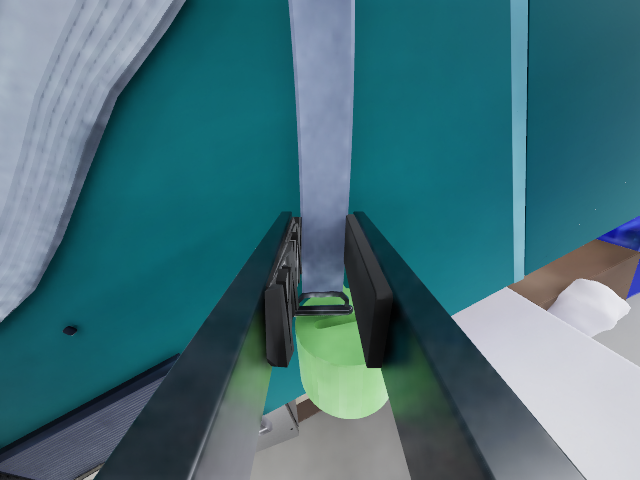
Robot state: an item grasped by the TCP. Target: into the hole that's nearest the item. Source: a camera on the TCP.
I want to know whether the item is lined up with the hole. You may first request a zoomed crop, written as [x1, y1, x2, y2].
[150, 40, 490, 380]
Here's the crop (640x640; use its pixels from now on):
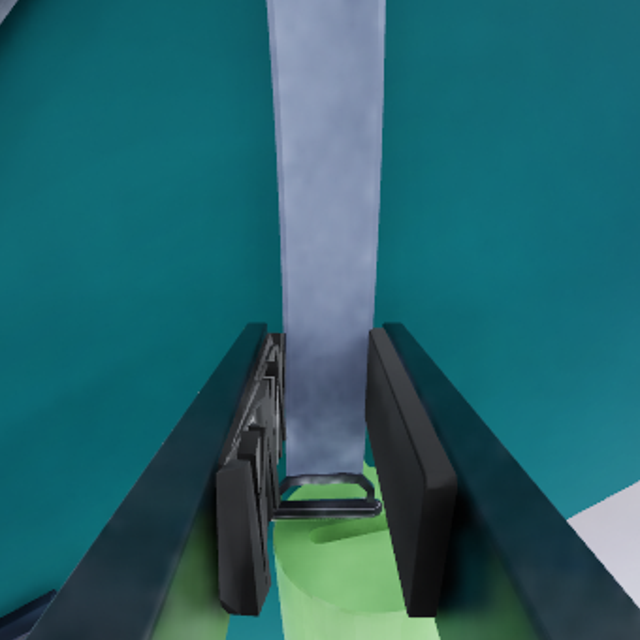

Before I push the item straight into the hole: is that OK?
Not yet. Turn the item 13° anticlockwise, as seen from its tail end. Shift the item 11 mm to the right and 1 mm away from the viewer. Then push it straight in.

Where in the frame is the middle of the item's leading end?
(323, 517)

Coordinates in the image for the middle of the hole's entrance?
(369, 525)

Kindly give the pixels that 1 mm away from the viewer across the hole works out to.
3.2

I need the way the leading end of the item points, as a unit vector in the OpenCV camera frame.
[0.04, 0.91, 0.40]

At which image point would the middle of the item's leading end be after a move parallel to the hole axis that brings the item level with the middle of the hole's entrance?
(323, 527)
